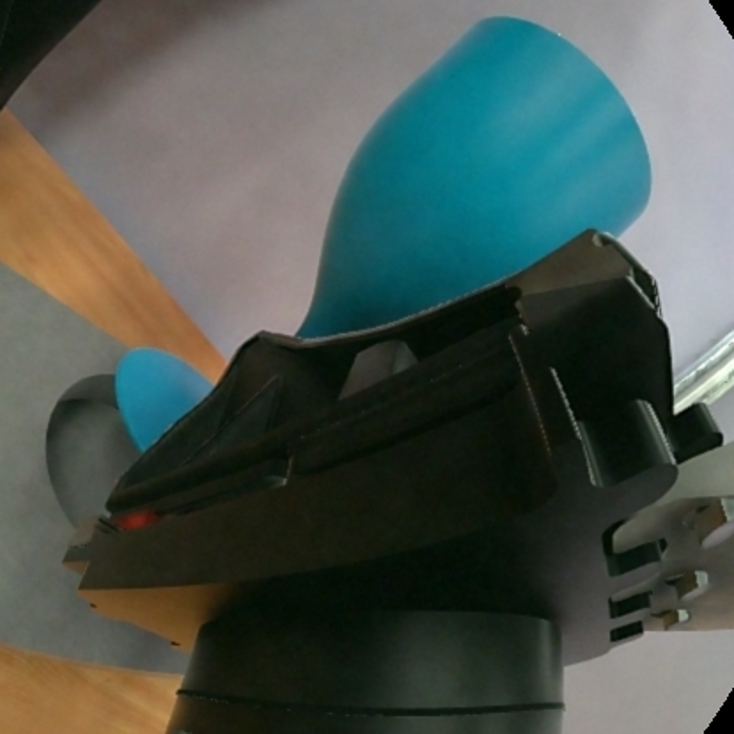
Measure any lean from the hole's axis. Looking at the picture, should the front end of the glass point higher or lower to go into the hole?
higher

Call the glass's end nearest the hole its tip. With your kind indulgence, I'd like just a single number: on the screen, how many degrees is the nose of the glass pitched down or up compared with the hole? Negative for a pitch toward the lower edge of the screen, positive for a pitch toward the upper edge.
-8°

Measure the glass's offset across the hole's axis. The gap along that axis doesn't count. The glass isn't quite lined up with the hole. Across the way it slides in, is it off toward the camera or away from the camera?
away

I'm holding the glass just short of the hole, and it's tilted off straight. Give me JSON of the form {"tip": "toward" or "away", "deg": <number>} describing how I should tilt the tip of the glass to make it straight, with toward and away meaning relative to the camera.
{"tip": "away", "deg": 9}
